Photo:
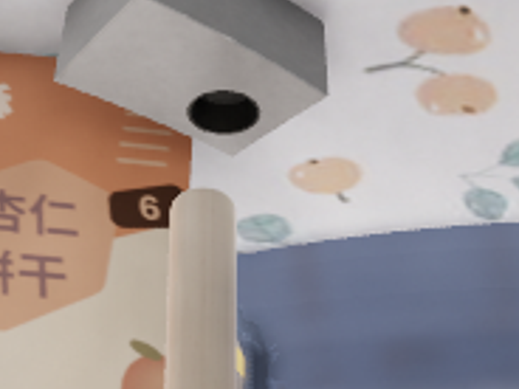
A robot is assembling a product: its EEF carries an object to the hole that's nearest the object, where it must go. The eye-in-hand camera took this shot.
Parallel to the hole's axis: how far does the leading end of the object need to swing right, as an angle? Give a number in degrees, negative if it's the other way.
+1
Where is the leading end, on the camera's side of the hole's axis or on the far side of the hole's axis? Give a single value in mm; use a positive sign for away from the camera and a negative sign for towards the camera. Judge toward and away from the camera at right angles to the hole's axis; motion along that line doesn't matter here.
-7
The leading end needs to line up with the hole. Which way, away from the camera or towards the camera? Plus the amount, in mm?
7 mm away
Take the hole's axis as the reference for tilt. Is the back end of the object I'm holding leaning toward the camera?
Yes.
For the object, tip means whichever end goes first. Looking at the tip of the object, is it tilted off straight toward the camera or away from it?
Away
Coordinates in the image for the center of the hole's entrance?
[223, 113]
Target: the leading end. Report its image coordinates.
[203, 199]
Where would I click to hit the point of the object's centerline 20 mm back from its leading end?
[202, 260]
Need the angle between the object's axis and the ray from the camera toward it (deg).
48
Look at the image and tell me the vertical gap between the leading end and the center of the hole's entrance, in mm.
37
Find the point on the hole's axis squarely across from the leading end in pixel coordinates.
[221, 216]
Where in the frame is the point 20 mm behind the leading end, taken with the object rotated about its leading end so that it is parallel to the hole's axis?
[201, 265]
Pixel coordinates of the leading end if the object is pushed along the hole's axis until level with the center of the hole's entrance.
[207, 95]
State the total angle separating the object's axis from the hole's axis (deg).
6
